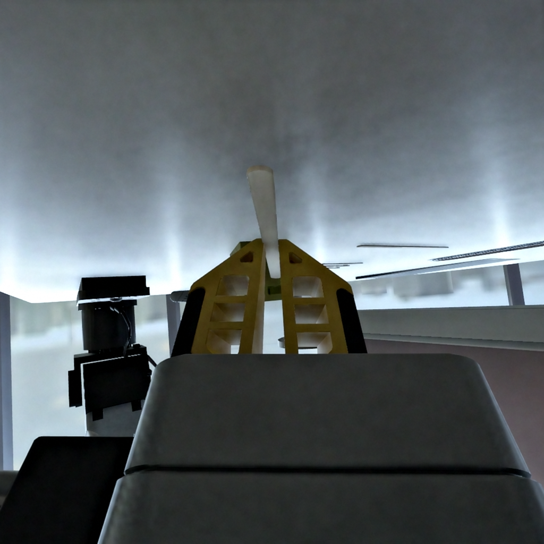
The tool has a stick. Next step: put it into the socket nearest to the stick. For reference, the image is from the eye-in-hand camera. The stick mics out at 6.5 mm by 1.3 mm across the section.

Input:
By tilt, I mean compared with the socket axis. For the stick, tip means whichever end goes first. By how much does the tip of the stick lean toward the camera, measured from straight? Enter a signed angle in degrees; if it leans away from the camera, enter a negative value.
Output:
-15°

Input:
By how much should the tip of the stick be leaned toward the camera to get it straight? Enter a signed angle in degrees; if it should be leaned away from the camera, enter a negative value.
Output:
15°

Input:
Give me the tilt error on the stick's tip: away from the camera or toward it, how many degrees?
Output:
Away from the camera, 15°

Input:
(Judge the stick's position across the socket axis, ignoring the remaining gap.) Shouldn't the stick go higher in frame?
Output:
No

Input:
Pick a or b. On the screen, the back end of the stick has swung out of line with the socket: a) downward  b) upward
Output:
b

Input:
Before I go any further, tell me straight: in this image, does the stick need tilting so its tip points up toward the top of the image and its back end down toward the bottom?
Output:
Yes
